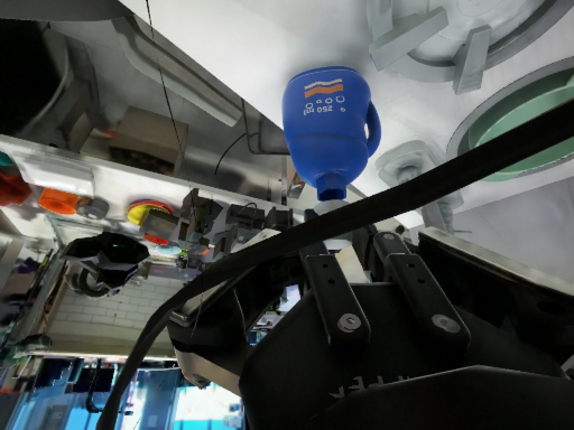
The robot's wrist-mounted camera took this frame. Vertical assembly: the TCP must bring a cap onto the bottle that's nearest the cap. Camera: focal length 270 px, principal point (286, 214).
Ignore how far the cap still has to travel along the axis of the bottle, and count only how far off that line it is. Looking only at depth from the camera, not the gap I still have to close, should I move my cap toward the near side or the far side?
Toward the far side.
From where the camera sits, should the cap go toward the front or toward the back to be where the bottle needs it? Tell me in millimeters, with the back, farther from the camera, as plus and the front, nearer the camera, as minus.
+3.9 mm
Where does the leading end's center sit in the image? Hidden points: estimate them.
(333, 208)
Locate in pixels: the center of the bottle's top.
(331, 196)
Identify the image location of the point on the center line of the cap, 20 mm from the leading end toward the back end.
(335, 239)
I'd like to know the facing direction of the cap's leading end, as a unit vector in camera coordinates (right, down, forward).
[0.00, -0.91, 0.41]
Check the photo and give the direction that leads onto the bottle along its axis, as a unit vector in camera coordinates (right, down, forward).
[0.00, -0.86, 0.51]
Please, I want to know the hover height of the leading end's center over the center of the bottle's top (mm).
12.1 mm
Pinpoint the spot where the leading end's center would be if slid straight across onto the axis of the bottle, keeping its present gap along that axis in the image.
(333, 211)
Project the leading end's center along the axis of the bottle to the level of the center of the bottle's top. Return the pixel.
(331, 192)
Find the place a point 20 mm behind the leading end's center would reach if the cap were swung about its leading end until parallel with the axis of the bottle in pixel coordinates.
(336, 237)
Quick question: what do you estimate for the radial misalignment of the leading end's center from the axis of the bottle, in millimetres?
3.9 mm
